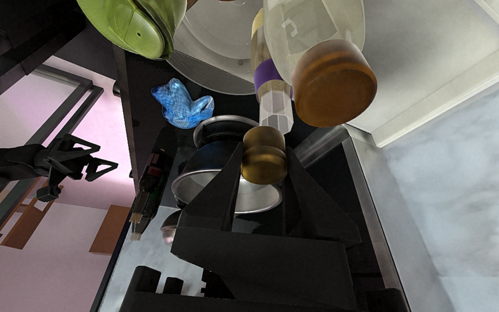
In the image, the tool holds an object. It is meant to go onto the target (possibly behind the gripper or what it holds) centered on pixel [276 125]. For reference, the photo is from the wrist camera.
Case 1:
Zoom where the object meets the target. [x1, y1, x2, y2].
[200, 60, 320, 180]
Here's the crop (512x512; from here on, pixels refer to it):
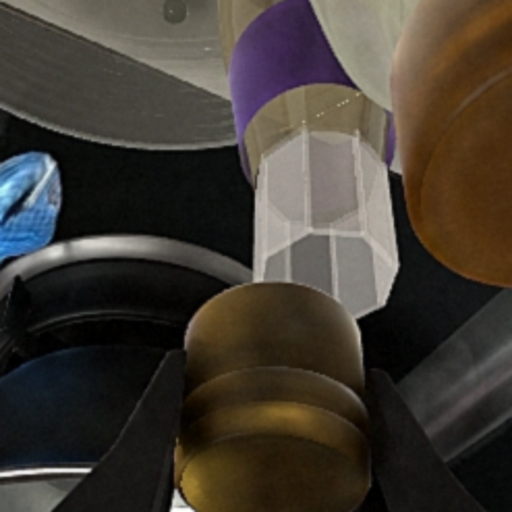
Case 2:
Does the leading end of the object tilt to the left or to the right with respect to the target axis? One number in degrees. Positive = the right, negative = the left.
0.2
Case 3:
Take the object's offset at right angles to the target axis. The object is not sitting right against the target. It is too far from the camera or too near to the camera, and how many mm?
Too far from the camera, by 5.8 mm.
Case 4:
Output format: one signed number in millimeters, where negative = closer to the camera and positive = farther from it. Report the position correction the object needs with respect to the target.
-5.8
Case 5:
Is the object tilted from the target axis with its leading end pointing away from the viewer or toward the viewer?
Away
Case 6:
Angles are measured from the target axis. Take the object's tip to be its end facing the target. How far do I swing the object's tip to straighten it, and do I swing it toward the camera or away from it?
3.2°, toward the camera
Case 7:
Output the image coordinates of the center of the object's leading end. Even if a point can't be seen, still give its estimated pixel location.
(272, 343)
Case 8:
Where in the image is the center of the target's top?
(324, 281)
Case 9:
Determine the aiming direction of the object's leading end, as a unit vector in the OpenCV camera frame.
[0.05, -0.79, 0.61]
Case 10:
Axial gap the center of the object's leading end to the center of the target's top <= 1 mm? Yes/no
No
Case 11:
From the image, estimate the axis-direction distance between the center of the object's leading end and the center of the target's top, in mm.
10.2 mm
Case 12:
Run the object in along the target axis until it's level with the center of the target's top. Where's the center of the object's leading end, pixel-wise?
(271, 303)
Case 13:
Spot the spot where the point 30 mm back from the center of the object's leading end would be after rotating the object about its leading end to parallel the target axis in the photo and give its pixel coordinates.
(272, 478)
